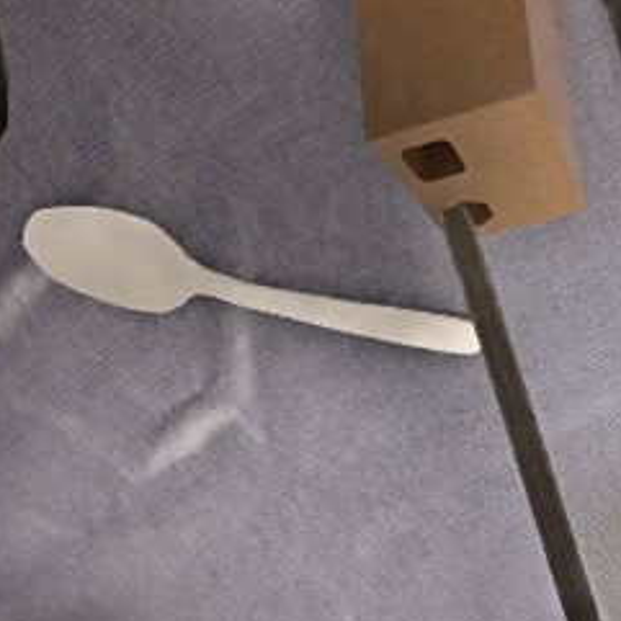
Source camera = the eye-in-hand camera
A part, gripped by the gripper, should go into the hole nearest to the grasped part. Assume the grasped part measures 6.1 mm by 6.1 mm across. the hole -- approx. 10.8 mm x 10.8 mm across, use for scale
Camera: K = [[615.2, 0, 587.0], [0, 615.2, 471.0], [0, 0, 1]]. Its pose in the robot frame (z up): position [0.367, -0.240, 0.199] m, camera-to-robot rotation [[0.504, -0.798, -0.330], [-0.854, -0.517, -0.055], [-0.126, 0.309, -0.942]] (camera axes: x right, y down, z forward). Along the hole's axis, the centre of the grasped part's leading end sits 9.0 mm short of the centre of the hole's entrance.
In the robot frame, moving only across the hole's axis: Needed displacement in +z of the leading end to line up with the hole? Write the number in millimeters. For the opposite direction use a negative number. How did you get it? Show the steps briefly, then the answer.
Move right ≈ -2.9 mm, along [0.51, -0.79, -0.33]
Move away from the camera ≈ -3.5 mm, along [-0.55, -0.02, -0.83]
z: -2.9 × -0.33 + -3.5 × -0.83 = 3.9 mm
Final answer: 3.9
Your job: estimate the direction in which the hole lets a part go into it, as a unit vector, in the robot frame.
[0.66, 0.61, -0.45]
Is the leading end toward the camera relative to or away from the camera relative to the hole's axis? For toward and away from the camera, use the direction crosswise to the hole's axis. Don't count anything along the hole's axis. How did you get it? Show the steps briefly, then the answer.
Leading end at (453, 211), hole at (434, 161)
Gap along the axis ≈ 9.0 mm
Pushed straight in, it lands at (449, 172)
Its miss has a component of 11.1 px away from the camera
Scale that way ≈ 3.22 px/mm
Offset = 11.1 / 3.22 = 3.4 mm
Final answer: Away
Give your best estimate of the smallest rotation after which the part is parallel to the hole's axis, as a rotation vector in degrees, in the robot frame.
[-4, -2, -9]
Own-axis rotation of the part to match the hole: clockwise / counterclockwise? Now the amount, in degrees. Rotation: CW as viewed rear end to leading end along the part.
Can't tell exactly from this view: somewhere between 13 degrees clockwise and 18 degrees counterclockwise. I'd look again from closer, or from another side.
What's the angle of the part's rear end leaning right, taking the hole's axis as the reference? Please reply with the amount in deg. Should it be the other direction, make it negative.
10
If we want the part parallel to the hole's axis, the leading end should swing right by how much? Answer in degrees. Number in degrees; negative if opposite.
10
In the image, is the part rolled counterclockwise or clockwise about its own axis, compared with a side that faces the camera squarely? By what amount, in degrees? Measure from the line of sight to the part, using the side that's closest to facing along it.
Hard to tell from this view: somewhere between 8 degrees clockwise and 22 degrees counterclockwise. I'd look again from closer, or from another side.
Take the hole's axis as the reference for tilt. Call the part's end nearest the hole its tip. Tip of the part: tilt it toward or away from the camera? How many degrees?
Toward, 2°
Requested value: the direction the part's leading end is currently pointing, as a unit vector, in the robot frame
[0.53, 0.74, -0.41]
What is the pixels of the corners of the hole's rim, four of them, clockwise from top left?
(397, 151), (447, 137), (469, 171), (422, 184)
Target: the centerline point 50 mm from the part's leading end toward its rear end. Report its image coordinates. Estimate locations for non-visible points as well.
(523, 431)
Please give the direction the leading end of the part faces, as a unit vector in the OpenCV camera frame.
[-0.31, -0.93, 0.17]
